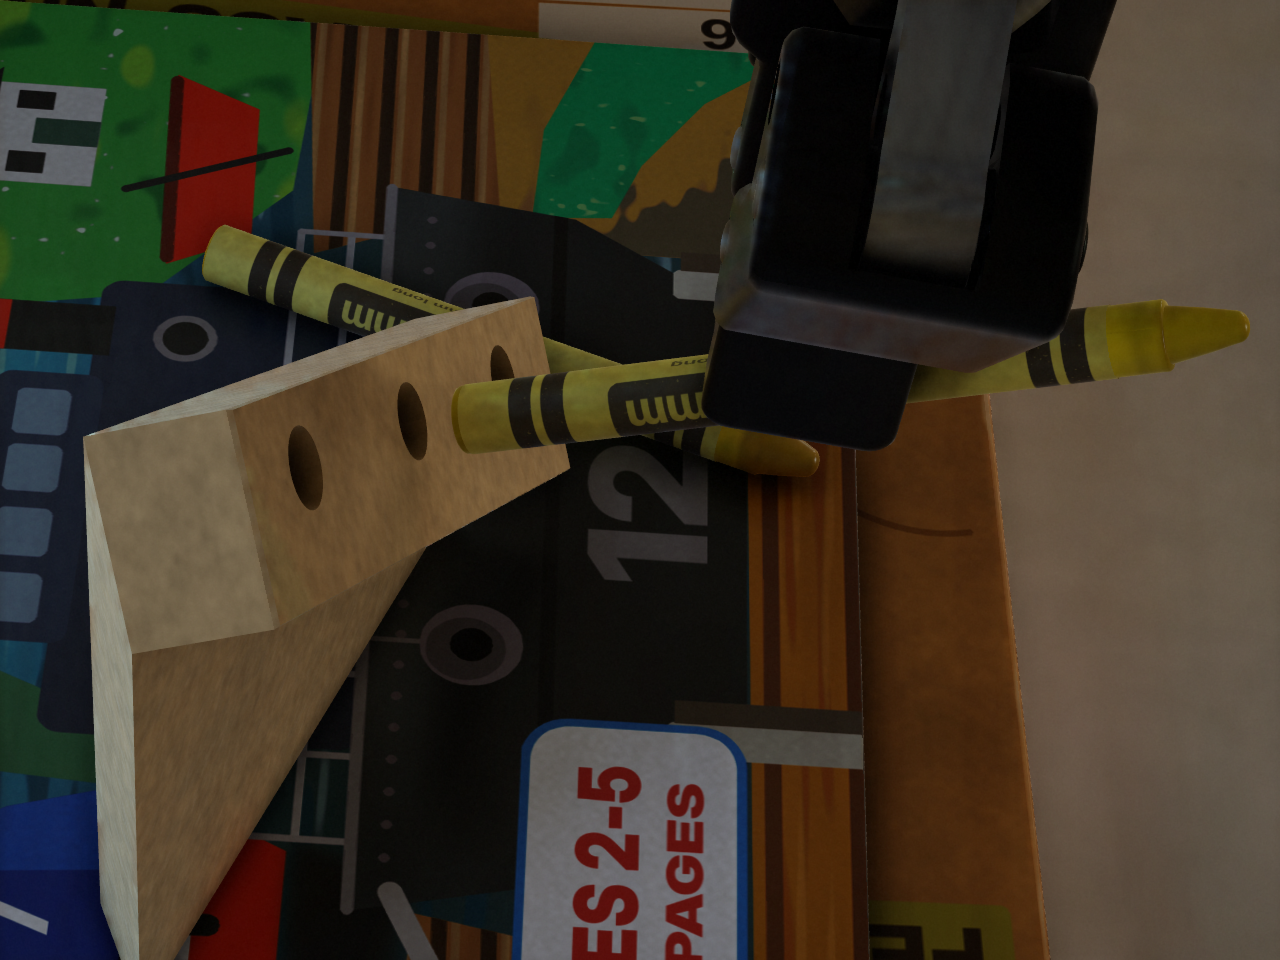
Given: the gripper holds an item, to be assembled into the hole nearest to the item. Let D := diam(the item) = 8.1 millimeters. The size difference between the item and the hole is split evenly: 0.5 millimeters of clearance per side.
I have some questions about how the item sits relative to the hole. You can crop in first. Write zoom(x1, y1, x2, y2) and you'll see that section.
zoom(310, 240, 690, 620)
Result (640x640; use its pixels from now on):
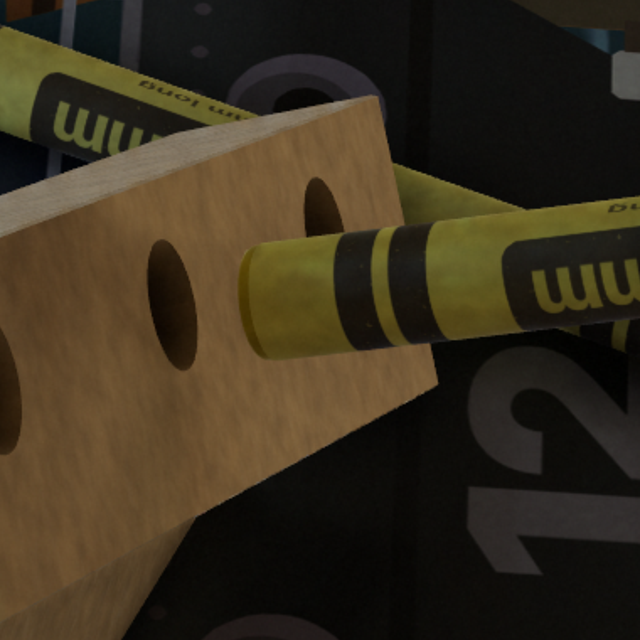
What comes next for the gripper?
Tilt the item's tail end 3.4° toward the top of the picture, pivoting on its leading end. Shift the item 1 mm toward the top of the picture. Then push it straight in.
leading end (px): (257,303)
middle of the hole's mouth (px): (172,305)
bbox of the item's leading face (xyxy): [235, 244, 278, 362]
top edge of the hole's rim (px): (160,239)
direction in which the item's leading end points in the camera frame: [-0.95, 0.11, 0.31]
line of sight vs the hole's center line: 70.4°
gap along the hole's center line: 6 mm
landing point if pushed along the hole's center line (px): (175,318)
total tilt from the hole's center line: 3.8°
